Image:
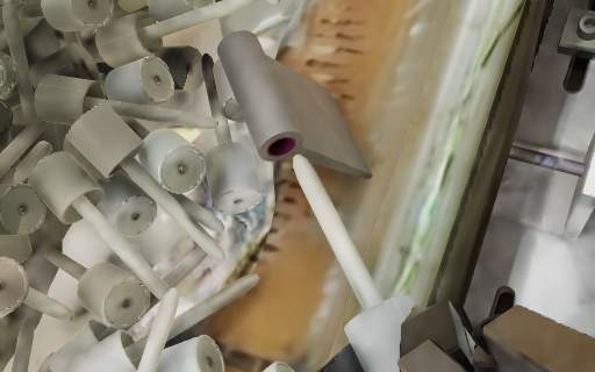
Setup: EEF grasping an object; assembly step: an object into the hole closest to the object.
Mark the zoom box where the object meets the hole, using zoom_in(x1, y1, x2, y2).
zoom_in(250, 110, 380, 240)
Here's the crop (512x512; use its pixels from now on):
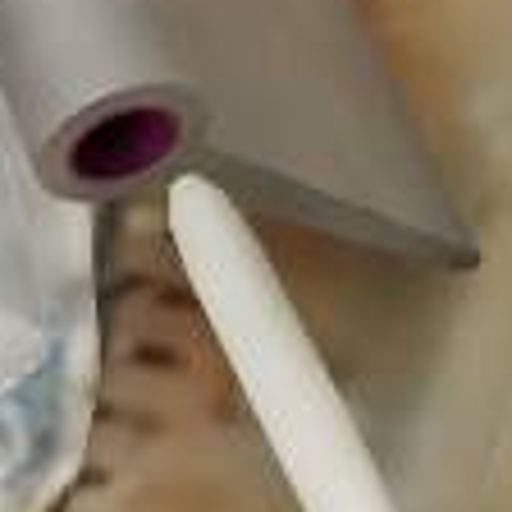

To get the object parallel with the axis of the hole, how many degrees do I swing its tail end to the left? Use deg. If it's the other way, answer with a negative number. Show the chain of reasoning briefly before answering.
Leading end at (182, 179)
20 mm back along its center line: (293, 396)
If it were straight, that would be at (278, 396)
The difference has a component of 14.0 px to the right
At about 13.77 px/mm, that's 14.0 / 13.77 = 1.0 mm
Its tail end leans asin(1.0 / 20) = 3° that way, so its leading end points to the left
=> +3

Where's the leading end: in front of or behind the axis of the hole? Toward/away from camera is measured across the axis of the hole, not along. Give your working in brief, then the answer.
Leading end at (182, 179), hole at (123, 144)
Gap along the axis ≈ 4.0 mm
Pushed straight in, it lands at (164, 138)
Its miss has a component of 10.7 px away from the viewer
Scale that way ≈ 7.02 px/mm
Offset = 10.7 / 7.02 = 1.5 mm
=> behind

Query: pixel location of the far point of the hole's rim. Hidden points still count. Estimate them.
(134, 170)

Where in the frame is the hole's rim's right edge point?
(171, 123)

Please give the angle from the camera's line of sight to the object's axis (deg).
62°
